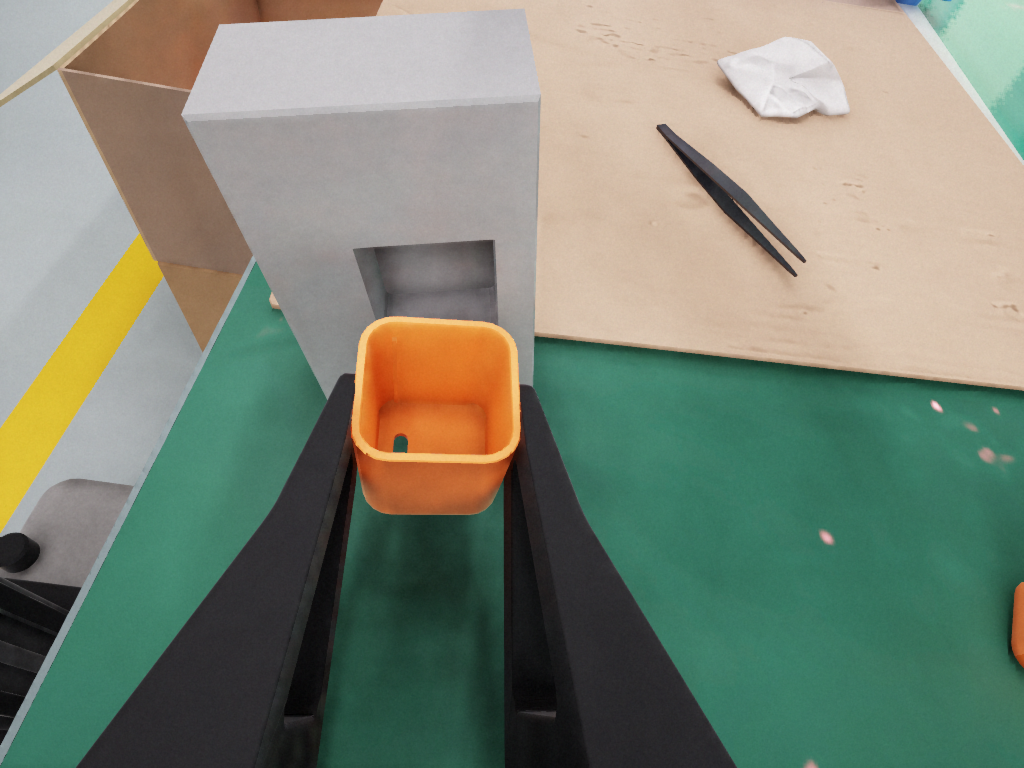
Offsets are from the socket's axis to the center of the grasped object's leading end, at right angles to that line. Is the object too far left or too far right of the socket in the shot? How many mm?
Right, 0.6 mm
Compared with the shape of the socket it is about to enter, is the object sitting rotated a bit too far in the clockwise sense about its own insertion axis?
Yes
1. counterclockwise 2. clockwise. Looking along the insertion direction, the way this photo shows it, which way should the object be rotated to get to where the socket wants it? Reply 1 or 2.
1
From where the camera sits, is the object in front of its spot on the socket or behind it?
in front
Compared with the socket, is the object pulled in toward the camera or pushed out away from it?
Pulled in
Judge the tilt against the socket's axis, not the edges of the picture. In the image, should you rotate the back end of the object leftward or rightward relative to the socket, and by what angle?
Rightward, 2°
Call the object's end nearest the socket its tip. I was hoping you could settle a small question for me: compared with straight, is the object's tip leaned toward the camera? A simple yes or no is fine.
Yes
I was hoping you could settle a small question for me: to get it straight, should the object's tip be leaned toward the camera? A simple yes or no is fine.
No
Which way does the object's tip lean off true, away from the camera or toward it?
Toward
